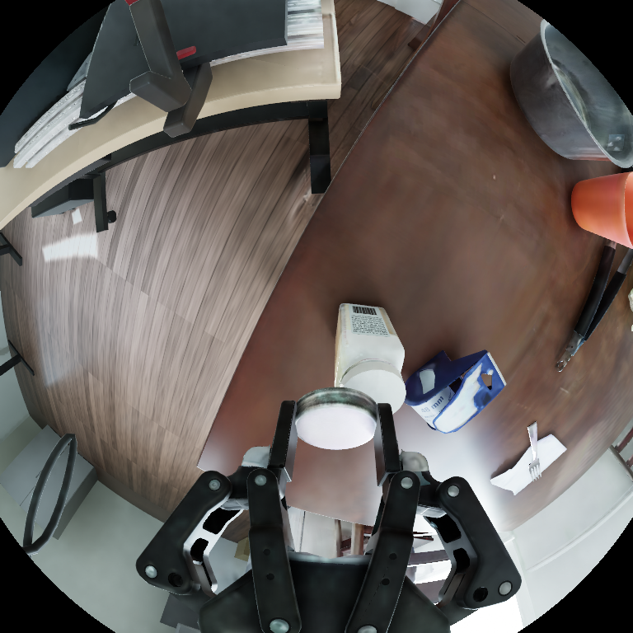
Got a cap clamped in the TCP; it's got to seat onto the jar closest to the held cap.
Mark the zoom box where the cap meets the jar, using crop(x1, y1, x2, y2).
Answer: crop(170, 260, 440, 530)
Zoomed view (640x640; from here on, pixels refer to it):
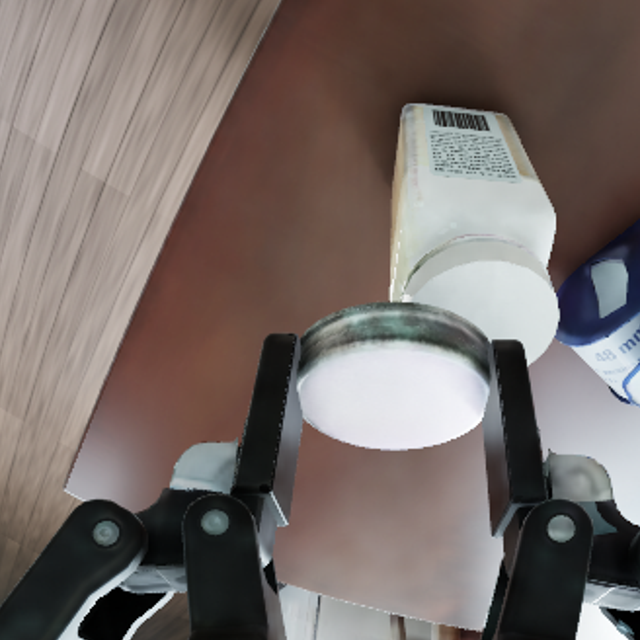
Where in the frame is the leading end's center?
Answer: [394, 365]
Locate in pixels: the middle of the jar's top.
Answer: [481, 326]
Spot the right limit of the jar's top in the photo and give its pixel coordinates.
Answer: [559, 316]
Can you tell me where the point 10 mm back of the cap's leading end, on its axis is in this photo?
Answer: [393, 402]
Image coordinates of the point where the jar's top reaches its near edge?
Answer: [478, 260]
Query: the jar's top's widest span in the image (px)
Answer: 159 px
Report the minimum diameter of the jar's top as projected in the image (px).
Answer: 119 px
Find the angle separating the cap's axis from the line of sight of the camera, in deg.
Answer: 53.9°
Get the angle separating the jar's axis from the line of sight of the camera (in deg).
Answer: 40.1°
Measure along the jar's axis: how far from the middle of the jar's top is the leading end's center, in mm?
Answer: 13.5 mm
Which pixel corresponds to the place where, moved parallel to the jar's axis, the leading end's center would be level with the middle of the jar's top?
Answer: [394, 327]
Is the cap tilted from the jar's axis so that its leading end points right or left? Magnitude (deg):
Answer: right, 2.1°
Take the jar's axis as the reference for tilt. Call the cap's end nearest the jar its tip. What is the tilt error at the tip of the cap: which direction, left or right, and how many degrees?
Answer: Right, 2.1°
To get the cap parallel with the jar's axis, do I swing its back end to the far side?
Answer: no
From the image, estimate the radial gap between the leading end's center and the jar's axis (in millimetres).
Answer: 21.1 mm
